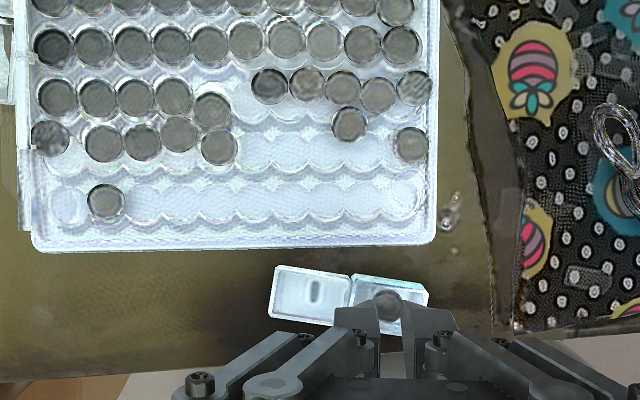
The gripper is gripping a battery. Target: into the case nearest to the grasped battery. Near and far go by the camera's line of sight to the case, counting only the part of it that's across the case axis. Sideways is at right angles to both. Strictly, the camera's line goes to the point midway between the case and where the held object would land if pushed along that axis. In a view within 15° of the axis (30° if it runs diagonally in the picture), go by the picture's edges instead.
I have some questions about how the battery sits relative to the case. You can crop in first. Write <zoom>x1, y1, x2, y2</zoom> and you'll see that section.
<zoom>320, 230, 450, 360</zoom>
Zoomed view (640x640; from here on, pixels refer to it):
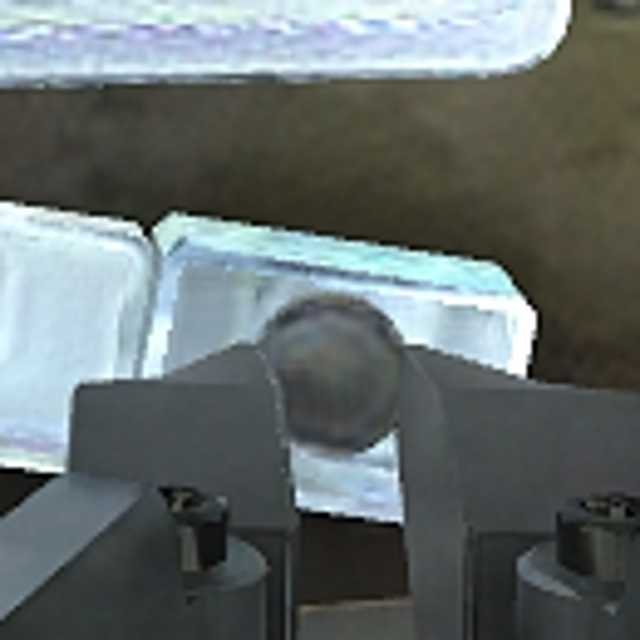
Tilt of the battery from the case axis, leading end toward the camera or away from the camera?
Away
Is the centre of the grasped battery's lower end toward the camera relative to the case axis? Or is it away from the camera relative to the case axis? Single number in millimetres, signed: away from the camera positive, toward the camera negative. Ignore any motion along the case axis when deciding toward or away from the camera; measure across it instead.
-2.2
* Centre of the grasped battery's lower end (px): (329, 369)
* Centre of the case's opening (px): (331, 390)
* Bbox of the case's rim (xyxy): [143, 261, 519, 517]
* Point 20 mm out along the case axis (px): (377, 486)
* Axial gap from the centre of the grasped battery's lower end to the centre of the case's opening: 1.9 mm
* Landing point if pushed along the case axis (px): (324, 360)
